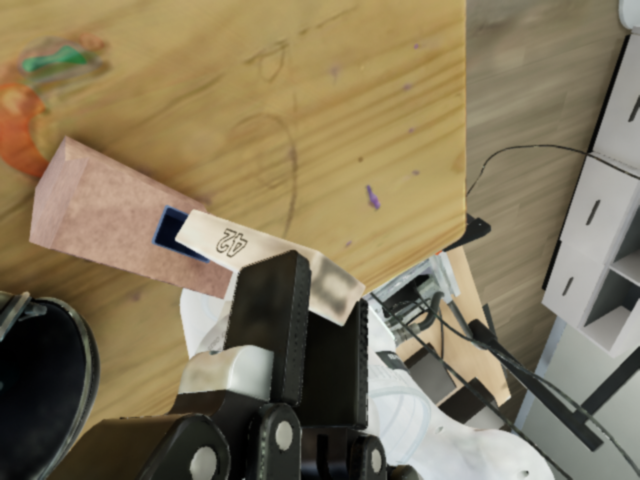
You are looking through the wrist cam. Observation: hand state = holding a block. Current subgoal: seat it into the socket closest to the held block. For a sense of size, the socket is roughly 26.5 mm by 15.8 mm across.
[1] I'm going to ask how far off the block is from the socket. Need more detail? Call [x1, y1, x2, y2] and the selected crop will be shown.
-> [110, 110, 390, 390]
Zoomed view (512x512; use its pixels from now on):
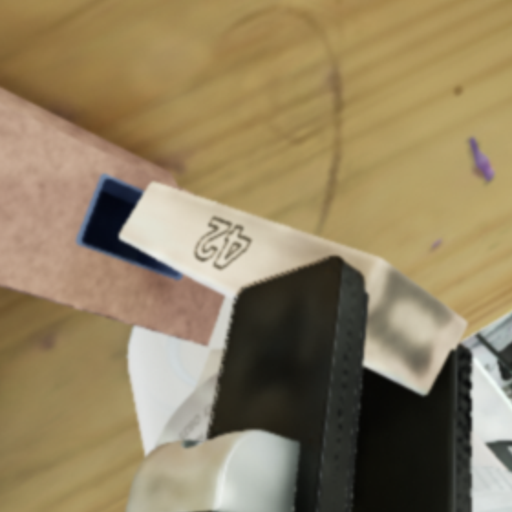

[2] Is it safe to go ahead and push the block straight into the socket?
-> Not yet. Swing the block's tail end 7 degrees toward the top of the picture and 3 degrees further from the camera, pivoting on its leading end. Roll it 8 degrees anticlockwise, as seen from its tail end. Then push it straight in.

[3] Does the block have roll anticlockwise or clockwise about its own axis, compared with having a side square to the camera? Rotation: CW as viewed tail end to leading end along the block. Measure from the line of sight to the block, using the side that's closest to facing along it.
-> Clockwise

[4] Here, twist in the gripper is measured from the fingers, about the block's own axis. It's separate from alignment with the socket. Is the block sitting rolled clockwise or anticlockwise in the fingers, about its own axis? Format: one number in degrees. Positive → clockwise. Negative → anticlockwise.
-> -1

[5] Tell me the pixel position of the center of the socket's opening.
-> [143, 229]

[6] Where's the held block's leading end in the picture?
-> [178, 234]

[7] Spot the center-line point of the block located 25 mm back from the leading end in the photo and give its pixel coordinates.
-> [236, 259]

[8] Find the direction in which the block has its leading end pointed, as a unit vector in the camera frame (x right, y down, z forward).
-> [-0.67, -0.20, 0.72]

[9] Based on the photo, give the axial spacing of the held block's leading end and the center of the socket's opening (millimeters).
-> 15.2 mm

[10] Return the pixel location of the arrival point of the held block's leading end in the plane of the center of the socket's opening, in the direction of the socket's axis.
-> [144, 229]

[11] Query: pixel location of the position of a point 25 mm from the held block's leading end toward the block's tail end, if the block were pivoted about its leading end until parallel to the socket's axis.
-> [245, 244]
